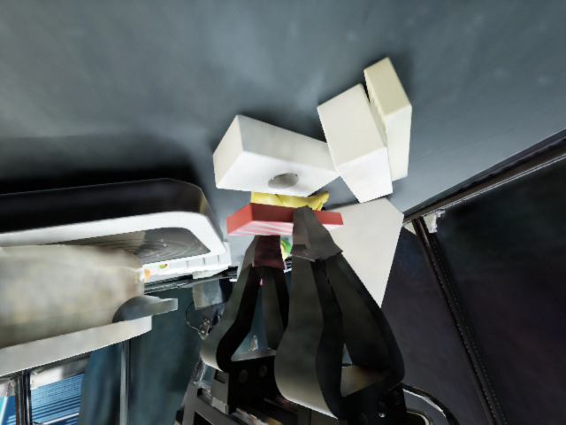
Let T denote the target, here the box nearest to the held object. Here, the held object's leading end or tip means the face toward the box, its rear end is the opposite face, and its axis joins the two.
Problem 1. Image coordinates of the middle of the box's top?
(284, 182)
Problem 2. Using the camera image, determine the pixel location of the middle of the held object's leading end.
(290, 215)
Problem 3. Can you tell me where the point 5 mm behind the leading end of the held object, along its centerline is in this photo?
(292, 223)
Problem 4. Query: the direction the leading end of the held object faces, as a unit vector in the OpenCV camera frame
[-0.17, -0.94, 0.28]
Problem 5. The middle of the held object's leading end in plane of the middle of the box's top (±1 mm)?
No
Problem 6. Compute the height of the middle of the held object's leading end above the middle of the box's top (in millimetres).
18
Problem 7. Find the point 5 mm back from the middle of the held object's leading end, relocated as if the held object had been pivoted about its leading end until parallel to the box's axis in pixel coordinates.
(292, 222)
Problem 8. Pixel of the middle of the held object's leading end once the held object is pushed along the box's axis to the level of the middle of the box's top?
(284, 188)
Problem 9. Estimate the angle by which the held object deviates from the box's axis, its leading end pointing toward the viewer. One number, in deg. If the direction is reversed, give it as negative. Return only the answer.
1.4
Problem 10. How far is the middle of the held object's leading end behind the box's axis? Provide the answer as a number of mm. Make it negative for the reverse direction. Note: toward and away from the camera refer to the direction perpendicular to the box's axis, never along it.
10
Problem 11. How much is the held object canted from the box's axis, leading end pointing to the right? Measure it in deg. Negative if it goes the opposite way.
1.1
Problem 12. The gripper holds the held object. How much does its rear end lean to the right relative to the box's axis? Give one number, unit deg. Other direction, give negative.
-1.1
